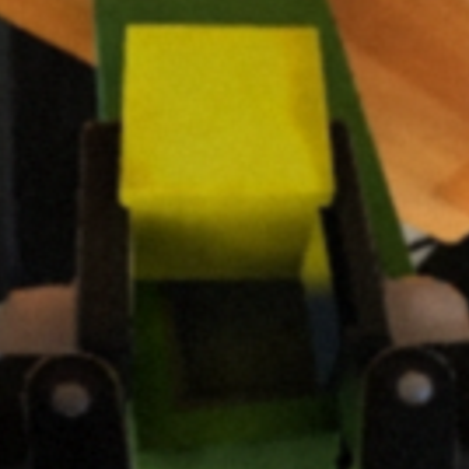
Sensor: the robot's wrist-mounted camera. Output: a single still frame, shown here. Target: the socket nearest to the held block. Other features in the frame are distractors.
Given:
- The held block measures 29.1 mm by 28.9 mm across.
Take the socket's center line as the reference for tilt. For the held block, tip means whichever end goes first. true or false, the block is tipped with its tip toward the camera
false

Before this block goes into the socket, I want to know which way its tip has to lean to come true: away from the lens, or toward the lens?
Toward the lens

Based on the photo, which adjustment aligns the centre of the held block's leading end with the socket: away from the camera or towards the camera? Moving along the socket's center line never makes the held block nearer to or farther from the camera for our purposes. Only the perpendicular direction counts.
towards

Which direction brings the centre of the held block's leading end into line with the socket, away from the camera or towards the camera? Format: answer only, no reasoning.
towards

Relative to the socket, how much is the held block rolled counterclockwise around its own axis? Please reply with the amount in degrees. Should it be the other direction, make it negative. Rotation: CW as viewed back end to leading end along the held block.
-6

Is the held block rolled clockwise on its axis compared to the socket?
yes

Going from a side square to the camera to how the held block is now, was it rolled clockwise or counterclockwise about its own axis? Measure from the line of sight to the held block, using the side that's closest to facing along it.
counterclockwise
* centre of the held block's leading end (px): x=215, y=201
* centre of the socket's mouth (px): x=276, y=296
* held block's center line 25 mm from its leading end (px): x=223, y=120
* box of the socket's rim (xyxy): [160, 204, 402, 401]
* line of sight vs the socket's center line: 32°
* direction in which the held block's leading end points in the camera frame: [-0.06, 0.62, 0.78]
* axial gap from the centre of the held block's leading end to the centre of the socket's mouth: 4.5 mm
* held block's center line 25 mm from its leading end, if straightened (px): x=224, y=99
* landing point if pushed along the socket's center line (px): x=214, y=217
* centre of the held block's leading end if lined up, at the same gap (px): x=279, y=282
